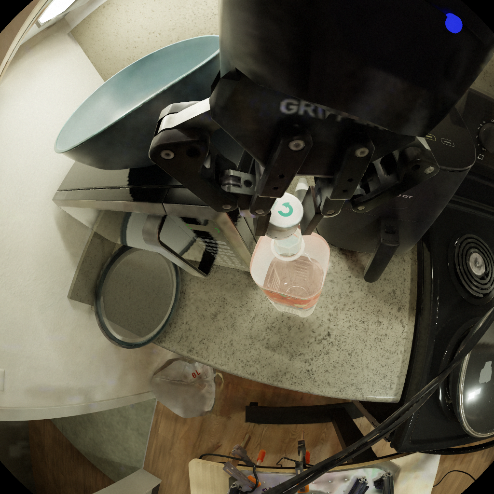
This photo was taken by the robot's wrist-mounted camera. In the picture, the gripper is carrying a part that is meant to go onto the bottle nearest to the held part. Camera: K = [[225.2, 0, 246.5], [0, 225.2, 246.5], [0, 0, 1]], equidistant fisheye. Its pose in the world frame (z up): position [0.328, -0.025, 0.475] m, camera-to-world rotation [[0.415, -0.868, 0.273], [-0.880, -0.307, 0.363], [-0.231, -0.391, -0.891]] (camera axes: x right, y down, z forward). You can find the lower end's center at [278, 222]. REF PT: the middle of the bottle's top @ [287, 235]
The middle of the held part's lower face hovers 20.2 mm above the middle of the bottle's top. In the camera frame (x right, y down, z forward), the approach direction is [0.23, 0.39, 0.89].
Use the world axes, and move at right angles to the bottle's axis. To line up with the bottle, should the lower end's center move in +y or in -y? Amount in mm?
-y, 6.1 mm

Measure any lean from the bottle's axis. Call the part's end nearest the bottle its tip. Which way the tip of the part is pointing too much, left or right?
It points too much to the left.

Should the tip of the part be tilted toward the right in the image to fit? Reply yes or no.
yes

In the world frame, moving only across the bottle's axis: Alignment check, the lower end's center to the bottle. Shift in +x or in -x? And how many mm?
+x, 0.4 mm

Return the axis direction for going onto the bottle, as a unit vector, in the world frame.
[0.00, 0.00, -1.00]

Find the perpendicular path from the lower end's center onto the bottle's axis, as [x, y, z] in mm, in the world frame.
[0.4, -6.1, 0.0]

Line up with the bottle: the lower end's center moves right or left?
Right

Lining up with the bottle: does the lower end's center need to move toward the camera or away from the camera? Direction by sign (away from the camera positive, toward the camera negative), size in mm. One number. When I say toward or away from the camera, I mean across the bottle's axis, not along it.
-2.8

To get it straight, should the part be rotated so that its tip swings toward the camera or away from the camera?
Toward the camera

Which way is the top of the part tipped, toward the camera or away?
toward
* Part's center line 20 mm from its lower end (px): [282, 210]
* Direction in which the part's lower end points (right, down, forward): [-0.02, 0.32, 0.95]
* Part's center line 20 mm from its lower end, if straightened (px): [275, 208]
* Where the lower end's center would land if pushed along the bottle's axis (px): [280, 233]
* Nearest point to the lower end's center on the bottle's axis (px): [285, 224]
